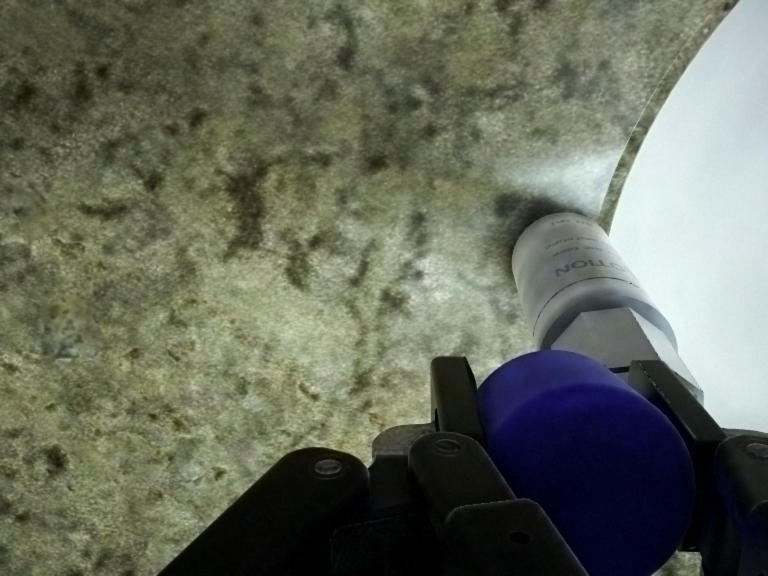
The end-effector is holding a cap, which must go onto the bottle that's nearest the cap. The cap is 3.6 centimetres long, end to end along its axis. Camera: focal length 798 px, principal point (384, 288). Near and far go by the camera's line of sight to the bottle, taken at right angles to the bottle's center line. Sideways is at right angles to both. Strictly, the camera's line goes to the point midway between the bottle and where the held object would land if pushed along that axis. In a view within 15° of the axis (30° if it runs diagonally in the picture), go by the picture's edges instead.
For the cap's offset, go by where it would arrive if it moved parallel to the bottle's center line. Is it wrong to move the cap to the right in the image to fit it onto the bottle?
No

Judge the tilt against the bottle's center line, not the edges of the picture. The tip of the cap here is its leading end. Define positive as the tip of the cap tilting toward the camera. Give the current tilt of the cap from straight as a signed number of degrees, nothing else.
-12

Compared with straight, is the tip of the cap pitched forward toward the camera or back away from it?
The tip is pitched back away from the camera.

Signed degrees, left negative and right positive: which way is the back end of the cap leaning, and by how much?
+8°

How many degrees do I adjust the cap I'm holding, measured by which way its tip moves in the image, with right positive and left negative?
8°

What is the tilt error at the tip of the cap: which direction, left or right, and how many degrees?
Left, 8°

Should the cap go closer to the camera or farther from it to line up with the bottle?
Farther

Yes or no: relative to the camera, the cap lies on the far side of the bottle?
No
